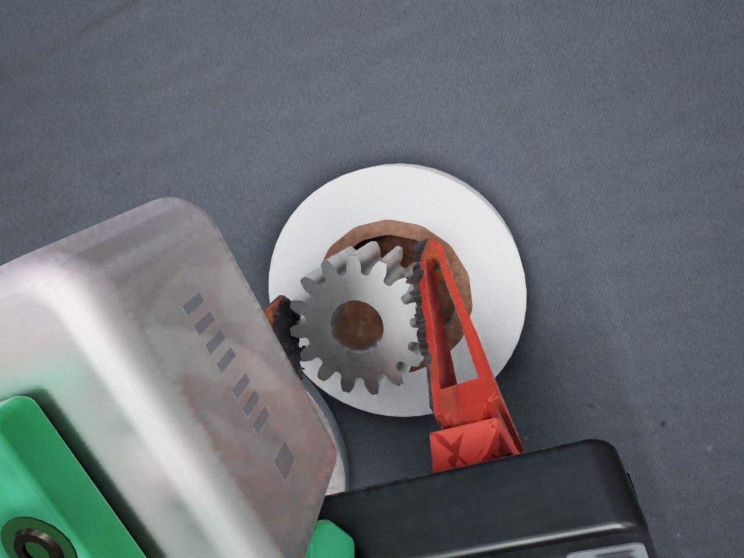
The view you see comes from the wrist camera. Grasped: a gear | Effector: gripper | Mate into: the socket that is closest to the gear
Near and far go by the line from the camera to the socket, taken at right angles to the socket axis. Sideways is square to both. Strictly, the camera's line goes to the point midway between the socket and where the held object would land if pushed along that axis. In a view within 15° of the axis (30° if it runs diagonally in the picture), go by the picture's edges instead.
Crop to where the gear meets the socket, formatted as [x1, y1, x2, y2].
[290, 160, 530, 400]
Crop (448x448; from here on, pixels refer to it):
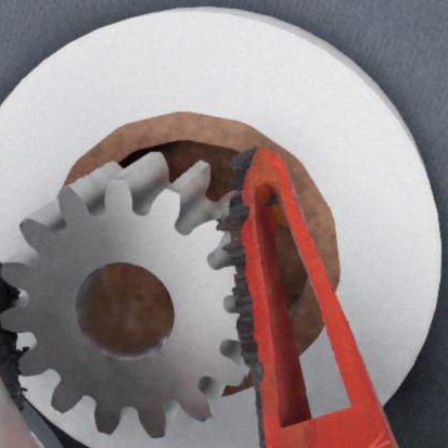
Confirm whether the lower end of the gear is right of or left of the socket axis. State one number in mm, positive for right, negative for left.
-3
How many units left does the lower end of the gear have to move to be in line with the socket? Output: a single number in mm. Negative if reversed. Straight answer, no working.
-3
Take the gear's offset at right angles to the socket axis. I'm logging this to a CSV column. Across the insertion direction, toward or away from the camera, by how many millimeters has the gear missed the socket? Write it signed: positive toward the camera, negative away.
3
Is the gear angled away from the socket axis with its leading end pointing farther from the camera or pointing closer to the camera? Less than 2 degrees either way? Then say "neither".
neither
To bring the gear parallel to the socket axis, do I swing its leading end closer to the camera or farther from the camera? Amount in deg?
1 degree closer
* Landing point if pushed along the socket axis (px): (181, 238)
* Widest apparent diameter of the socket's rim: 242 px
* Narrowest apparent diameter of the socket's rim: 227 px
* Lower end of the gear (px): (161, 269)
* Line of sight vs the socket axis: 19 degrees
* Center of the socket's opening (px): (188, 259)
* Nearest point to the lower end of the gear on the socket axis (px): (169, 293)
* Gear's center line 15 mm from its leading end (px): (140, 293)
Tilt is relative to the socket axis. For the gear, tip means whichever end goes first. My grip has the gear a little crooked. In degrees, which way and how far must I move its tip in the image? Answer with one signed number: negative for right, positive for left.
3°
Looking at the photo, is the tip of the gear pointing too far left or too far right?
It's pointing too far right.
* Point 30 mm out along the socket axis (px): (160, 309)
